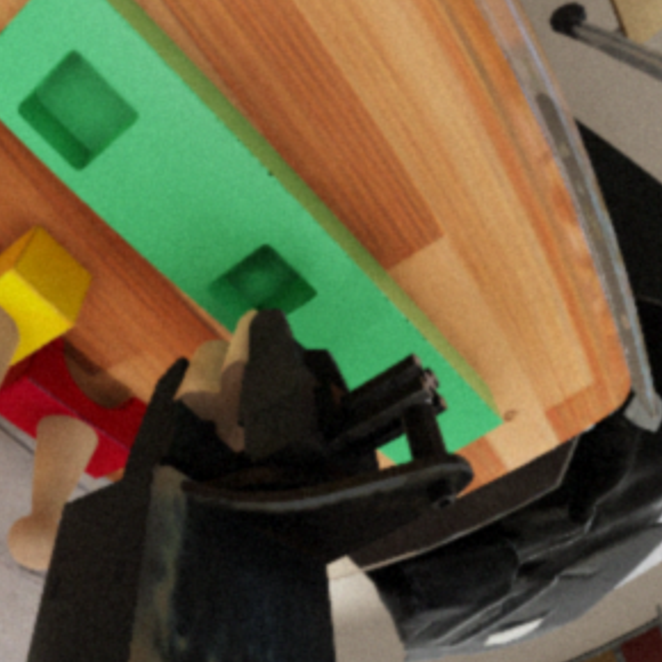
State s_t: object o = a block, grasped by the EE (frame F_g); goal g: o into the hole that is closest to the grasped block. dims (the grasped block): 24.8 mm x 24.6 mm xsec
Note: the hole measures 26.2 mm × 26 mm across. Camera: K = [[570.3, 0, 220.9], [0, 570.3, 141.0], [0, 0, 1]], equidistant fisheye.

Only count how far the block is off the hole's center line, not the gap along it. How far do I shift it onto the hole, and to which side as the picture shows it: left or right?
4 mm to the right
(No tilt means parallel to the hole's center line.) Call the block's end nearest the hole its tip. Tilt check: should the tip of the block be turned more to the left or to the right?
left
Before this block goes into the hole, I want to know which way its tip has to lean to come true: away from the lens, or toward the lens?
Toward the lens
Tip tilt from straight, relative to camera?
10° away from the camera.
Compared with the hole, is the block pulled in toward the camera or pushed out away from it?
Pushed out
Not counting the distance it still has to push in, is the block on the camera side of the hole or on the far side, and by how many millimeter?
On the far side, 8 mm.
